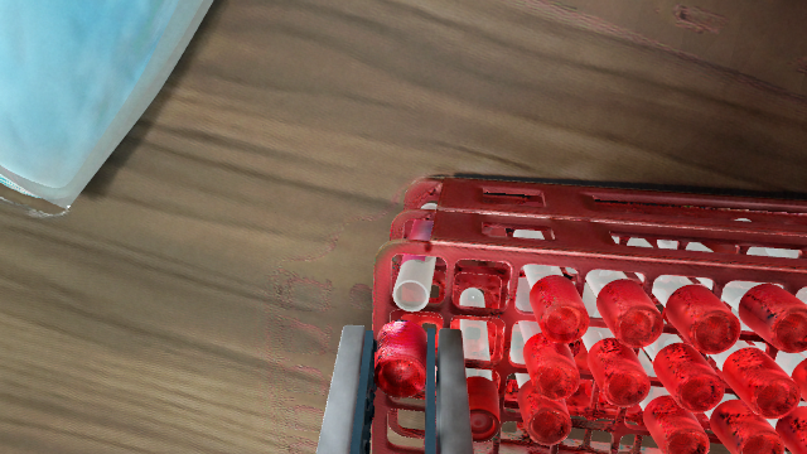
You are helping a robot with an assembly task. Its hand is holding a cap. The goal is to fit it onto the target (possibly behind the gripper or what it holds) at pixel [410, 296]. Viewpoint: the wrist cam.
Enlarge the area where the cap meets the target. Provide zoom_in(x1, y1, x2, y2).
zoom_in(300, 250, 460, 410)
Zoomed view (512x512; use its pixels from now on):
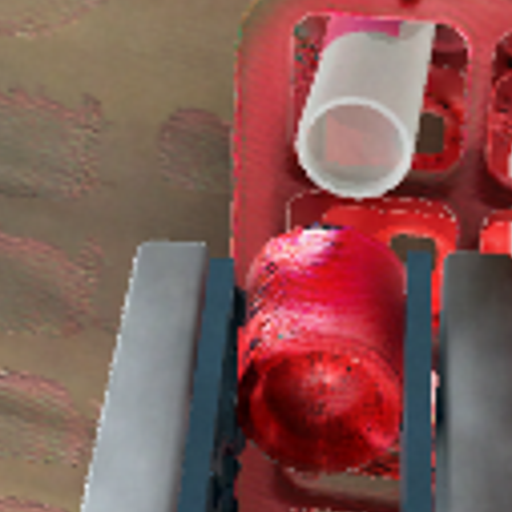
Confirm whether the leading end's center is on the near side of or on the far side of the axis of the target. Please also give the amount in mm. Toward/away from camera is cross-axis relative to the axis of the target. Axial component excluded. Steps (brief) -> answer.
Leading end at [328, 291], target at [354, 148]
Gap along the axis ≈ 18.3 mm
Pushed straight on, it lands at [353, 187]
Its miss has a component of 38.2 px to the far side
Scale that way ≈ 9.09 px/mm
Offset = 38.2 / 9.09 = 4.2 mm
Answer: Far side, 4.2 mm
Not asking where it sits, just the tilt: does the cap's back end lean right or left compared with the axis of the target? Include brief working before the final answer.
Leading end at [328, 291]
10 mm back along its center line: [323, 361]
If it were straight, that would be at [312, 358]
The difference has a component of 11.8 px right
At about 12.11 px/mm, that's 11.8 / 12.11 = 1.0 mm
Its back end leans asin(1.0 / 10) = 6° that way, so its leading end points left
Answer: Right
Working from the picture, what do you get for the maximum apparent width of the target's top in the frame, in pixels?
119 px
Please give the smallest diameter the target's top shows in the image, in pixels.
103 px
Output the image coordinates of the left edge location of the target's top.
[296, 133]
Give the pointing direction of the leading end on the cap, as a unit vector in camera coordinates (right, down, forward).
[0.04, -0.40, 0.92]
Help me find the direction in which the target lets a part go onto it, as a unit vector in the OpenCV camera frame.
[0.13, -0.37, 0.92]
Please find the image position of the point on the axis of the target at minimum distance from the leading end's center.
[328, 249]
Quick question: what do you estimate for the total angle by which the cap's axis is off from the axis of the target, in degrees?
6°
